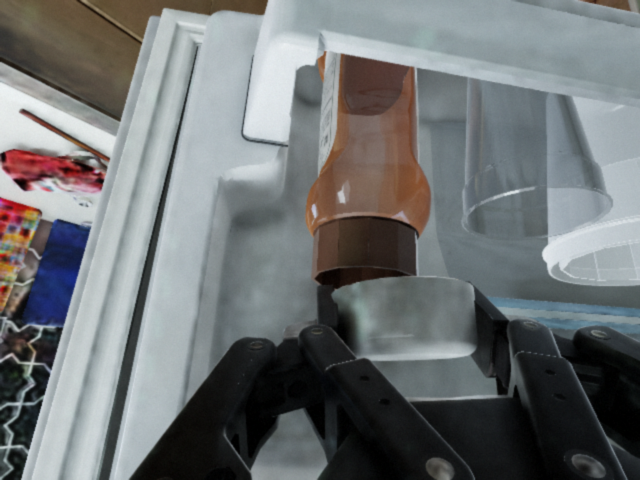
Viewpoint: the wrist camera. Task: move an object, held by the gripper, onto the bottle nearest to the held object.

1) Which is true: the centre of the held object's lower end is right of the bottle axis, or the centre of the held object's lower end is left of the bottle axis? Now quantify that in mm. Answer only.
14.7 mm right

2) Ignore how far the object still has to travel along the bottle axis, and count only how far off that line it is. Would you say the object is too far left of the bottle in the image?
No
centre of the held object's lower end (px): (399, 293)
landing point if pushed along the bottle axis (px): (399, 271)
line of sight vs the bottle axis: 76°
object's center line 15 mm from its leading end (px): (403, 332)
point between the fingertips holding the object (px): (391, 299)

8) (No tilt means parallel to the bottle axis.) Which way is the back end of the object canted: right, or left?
It's canted right.

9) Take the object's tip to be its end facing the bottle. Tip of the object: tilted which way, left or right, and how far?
4° to the left
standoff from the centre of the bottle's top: 8.9 mm

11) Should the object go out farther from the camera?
Yes

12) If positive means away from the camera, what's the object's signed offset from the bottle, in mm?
-17.6 mm
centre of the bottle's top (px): (364, 281)
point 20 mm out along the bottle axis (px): (363, 326)
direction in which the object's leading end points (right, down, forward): [-0.01, -0.94, 0.34]
